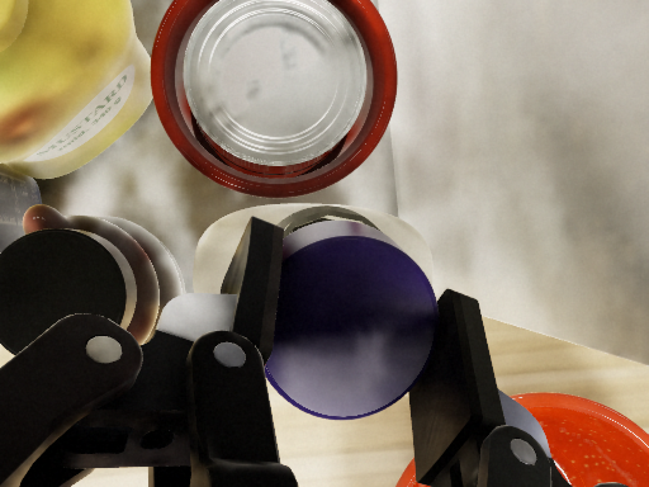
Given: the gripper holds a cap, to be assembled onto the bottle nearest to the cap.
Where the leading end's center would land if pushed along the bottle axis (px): (329, 304)

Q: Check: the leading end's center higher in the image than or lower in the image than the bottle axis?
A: Lower

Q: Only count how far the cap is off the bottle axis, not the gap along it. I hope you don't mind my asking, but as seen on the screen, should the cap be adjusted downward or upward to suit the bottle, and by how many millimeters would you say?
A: Upward, 5 mm
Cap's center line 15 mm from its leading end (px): (346, 327)
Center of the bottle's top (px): (333, 282)
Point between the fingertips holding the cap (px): (349, 287)
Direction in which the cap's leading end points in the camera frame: [-0.15, -0.20, 0.97]
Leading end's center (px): (334, 307)

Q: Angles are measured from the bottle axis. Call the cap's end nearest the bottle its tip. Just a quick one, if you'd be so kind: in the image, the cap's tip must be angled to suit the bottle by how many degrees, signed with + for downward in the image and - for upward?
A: +12.1°
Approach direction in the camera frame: [-0.10, 0.01, 0.99]
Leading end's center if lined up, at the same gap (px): (338, 284)

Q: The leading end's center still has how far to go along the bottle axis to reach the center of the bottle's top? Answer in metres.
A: Hard to tell from nearly end-on: roughly 0.000 to 0.017 m. A side view would settle it.
